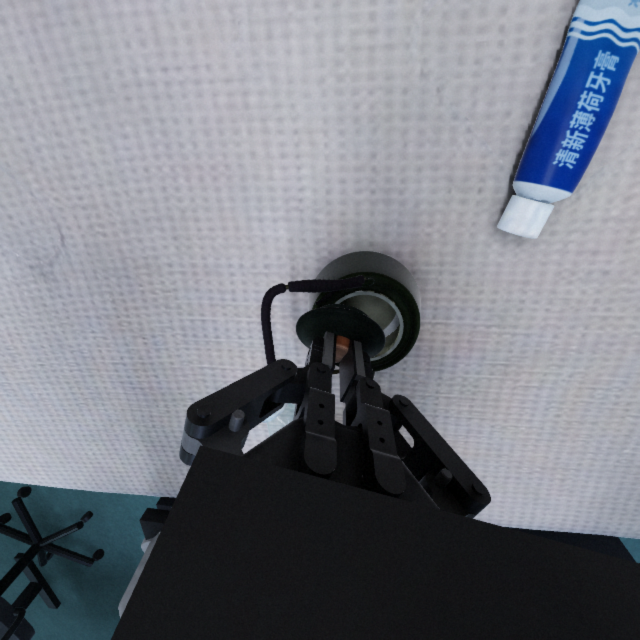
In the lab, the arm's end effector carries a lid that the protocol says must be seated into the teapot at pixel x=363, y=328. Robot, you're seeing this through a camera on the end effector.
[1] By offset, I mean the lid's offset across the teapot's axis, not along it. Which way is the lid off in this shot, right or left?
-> It's off to the left.
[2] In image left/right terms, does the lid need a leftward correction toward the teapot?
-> No
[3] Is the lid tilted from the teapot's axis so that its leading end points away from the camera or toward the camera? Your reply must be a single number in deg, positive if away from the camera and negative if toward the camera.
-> -30
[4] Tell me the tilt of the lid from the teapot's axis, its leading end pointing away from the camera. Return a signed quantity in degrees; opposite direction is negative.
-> -30
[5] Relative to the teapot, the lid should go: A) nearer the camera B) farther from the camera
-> B
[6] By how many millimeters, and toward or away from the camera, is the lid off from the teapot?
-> 12 mm toward the camera.
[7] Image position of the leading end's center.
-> [342, 322]
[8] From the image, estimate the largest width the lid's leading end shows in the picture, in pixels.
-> 60
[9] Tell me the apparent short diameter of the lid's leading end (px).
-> 34
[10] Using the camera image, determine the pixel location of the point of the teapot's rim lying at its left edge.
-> [328, 326]
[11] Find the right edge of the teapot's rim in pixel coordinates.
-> [400, 330]
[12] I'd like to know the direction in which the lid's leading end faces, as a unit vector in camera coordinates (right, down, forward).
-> [0.20, -0.80, 0.57]
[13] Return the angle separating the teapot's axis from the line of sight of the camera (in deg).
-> 25
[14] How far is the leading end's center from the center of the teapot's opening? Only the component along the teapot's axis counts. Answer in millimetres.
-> 17 mm
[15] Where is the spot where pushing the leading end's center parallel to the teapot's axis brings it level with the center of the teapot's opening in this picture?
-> [343, 313]
